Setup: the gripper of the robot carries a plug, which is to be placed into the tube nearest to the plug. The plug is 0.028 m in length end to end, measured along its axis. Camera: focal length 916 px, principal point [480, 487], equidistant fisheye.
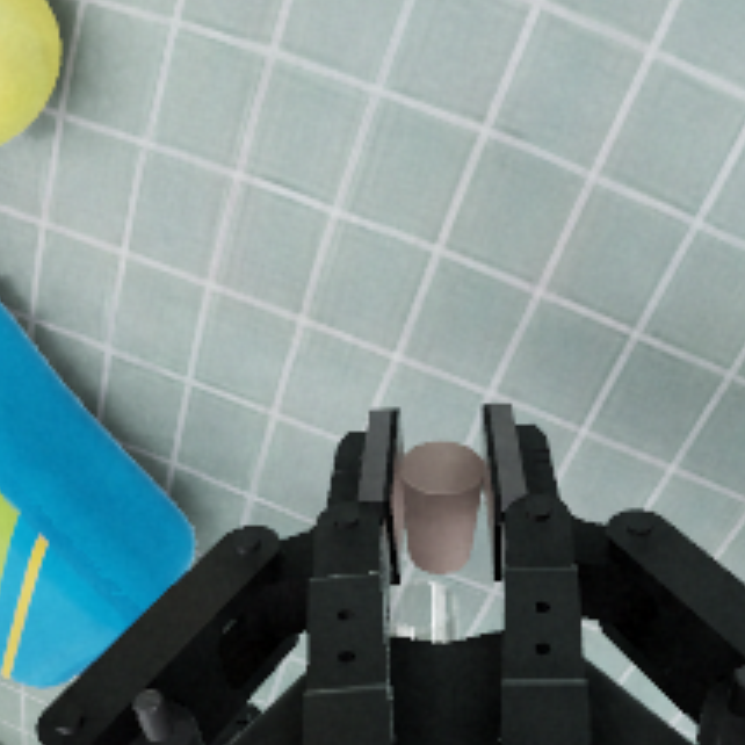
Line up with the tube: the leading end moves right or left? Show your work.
Leading end at [439, 553], tube at [421, 603]
Gap along the axis ≈ 20.3 mm
Pushed straight in, it lands at [442, 611]
Its miss has a component of 20.7 px right
Scale that way ≈ 3.84 px/mm
Offset = 20.7 / 3.84 = 5.4 mm
Final answer: left
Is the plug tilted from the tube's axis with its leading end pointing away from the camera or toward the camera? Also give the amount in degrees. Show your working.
If it were straight, the plug would be seen about 49° from end-on
It's seen about 45° from end-on
Its back end leans 49 - 45 = 4° toward the camera, so its leading end points away from the camera
Final answer: away, 4°
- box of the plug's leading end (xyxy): [407, 531, 471, 575]
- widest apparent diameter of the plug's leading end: 64 px
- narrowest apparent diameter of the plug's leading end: 45 px
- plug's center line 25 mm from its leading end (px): [441, 474]
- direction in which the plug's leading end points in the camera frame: [-0.05, 0.76, 0.65]
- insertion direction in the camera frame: [0.01, 0.80, 0.60]
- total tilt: 5°
